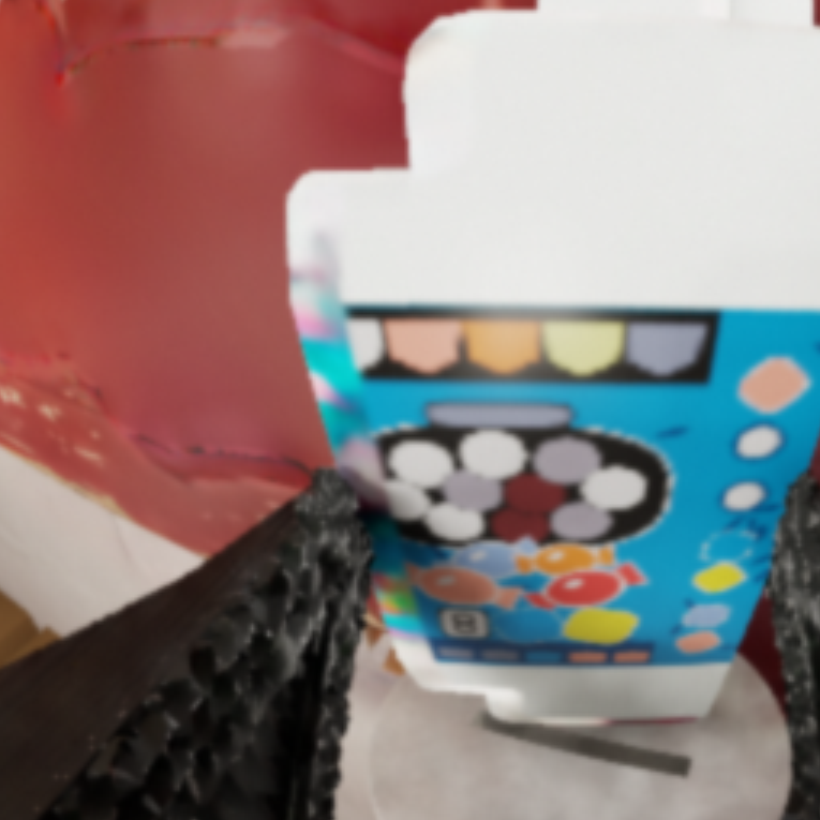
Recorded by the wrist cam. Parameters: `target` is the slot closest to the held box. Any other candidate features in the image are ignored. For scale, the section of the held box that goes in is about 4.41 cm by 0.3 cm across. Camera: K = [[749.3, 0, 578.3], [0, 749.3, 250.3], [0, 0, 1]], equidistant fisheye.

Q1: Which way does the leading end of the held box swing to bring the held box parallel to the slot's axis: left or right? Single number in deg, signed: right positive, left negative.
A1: 3
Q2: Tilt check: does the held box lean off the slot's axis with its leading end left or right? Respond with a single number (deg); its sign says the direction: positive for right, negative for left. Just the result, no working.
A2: -3
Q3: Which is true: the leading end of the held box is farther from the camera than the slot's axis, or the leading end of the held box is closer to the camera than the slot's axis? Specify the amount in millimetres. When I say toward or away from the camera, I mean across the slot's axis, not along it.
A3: Farther, 5.0 mm
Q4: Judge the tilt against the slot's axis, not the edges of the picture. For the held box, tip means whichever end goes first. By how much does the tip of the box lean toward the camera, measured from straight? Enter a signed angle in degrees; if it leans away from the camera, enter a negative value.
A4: -12°
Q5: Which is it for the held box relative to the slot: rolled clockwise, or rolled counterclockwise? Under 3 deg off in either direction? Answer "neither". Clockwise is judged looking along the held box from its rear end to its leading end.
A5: Counterclockwise
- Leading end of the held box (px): [599, 718]
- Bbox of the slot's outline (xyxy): [470, 707, 692, 777]
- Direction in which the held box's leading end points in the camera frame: [-0.03, 0.85, 0.53]
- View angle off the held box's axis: 22 deg
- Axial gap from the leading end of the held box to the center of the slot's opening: 2.6 mm
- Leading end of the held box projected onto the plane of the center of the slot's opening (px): [599, 725]
